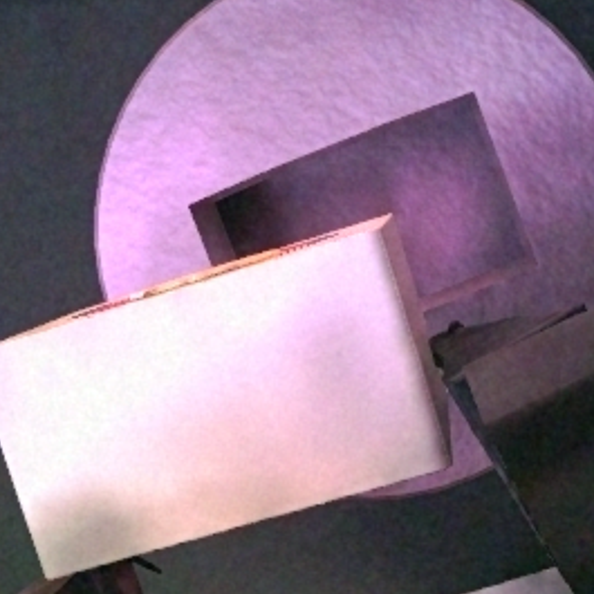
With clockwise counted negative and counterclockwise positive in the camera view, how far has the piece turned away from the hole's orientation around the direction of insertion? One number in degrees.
-4°

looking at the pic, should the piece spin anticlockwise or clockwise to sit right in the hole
anticlockwise

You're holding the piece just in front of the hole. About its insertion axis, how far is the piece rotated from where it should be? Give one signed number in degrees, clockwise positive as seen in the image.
+4°

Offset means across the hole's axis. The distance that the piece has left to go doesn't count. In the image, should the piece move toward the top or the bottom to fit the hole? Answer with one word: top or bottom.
top

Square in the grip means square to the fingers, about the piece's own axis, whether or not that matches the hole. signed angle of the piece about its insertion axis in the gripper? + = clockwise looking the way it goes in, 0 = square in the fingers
+8°

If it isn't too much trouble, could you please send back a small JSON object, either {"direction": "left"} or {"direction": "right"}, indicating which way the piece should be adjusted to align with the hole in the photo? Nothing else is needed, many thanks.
{"direction": "right"}

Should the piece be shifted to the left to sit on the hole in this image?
No

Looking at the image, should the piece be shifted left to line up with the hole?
No
